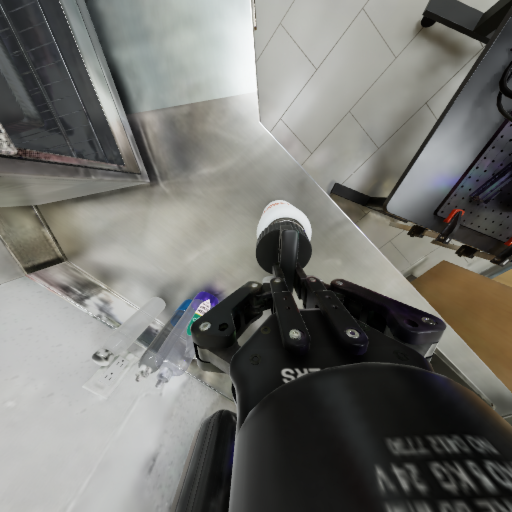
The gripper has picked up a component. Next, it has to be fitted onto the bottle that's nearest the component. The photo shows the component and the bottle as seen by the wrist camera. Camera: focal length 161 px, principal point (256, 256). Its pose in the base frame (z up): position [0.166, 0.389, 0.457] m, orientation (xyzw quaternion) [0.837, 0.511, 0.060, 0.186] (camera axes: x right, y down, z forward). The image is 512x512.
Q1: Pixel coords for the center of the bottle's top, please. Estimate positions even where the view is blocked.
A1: (285, 241)
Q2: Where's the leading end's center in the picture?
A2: (281, 246)
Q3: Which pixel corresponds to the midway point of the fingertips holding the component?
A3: (285, 270)
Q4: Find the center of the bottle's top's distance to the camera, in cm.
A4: 23.7 cm
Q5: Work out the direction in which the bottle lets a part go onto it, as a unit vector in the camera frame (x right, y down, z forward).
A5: [0.09, -0.37, 0.92]
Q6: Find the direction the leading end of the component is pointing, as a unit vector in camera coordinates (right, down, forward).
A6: [0.05, -0.53, 0.85]
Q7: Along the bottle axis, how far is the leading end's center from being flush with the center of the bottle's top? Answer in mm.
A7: Can't tell exactly at this size: probably 0 to 25 mm. A closer look would help.
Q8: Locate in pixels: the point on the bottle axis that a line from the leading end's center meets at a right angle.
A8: (286, 245)
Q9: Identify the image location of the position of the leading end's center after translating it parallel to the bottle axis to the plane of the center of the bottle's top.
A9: (281, 241)
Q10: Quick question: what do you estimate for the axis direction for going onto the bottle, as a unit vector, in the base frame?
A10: [0.00, 0.00, -1.00]
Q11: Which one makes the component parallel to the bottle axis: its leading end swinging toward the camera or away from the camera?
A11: Away
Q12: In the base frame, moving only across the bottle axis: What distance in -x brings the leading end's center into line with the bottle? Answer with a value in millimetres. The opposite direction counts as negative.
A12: -1.9
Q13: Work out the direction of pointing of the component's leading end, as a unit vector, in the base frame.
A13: [-0.17, 0.05, -0.98]
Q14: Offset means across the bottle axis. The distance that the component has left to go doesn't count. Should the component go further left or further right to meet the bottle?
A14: right
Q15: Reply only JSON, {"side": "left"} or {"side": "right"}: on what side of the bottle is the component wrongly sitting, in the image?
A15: {"side": "left"}
